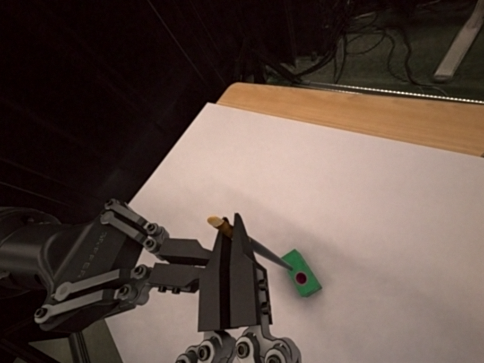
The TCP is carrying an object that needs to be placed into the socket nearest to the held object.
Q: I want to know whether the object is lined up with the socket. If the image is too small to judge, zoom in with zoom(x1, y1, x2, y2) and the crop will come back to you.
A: zoom(250, 220, 350, 320)
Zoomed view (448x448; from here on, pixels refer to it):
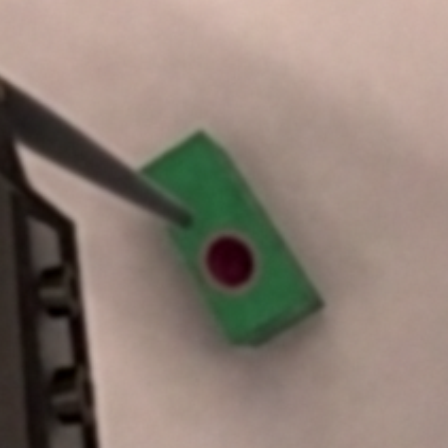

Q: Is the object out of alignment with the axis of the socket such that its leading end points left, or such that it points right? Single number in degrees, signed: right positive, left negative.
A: 2

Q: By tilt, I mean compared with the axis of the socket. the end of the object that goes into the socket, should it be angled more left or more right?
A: left

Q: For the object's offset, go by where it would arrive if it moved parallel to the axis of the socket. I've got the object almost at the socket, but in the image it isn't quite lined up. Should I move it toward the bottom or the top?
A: bottom

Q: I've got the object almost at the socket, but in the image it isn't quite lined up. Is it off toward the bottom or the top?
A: top

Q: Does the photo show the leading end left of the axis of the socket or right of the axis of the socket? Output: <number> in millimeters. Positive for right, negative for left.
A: -4.8

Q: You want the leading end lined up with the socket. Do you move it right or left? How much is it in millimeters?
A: Right, 4.8 mm

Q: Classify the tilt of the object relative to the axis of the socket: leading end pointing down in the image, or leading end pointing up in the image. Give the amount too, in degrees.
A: Down, 3 degrees

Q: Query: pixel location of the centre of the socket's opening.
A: [229, 261]

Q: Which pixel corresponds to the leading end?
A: [184, 219]

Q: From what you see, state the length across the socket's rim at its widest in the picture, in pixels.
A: 51 px

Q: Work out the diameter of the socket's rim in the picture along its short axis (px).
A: 45 px

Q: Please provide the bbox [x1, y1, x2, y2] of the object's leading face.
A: [173, 207, 195, 231]

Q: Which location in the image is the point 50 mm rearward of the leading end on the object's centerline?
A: [112, 174]

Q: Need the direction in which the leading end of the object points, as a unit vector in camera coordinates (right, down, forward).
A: [0.46, 0.49, 0.74]

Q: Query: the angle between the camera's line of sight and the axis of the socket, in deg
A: 12 degrees

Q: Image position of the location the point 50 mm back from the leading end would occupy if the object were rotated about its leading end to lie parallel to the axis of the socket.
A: [122, 186]

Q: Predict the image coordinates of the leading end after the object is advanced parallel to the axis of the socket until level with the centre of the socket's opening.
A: [206, 231]

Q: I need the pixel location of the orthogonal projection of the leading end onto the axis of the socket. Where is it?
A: [208, 251]

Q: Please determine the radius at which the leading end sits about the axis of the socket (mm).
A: 8.6 mm
